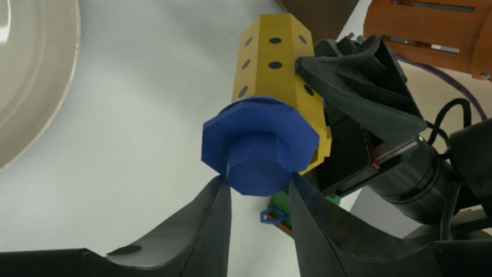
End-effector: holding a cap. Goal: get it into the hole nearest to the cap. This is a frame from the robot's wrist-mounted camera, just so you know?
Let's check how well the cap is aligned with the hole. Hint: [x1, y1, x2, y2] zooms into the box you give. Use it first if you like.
[100, 0, 310, 210]
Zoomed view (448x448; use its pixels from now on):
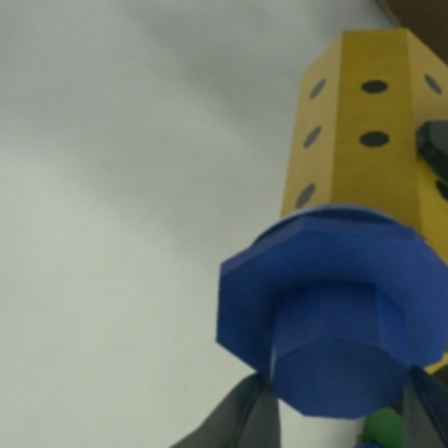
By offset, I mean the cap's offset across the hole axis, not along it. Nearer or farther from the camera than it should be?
nearer
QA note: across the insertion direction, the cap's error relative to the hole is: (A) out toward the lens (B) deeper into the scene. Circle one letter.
A
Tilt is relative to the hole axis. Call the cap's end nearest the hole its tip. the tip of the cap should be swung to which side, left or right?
right
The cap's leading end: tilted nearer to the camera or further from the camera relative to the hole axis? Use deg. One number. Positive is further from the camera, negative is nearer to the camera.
-5
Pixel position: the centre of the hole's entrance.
(376, 317)
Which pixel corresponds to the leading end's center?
(336, 266)
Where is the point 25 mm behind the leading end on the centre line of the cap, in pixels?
(338, 364)
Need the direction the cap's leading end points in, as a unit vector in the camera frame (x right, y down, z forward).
[0.00, -0.75, 0.67]
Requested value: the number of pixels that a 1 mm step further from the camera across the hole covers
3.2
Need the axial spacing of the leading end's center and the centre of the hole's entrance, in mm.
3.1 mm
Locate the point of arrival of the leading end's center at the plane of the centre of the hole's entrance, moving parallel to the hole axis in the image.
(336, 256)
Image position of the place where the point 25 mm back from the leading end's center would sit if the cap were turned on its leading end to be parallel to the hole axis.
(330, 357)
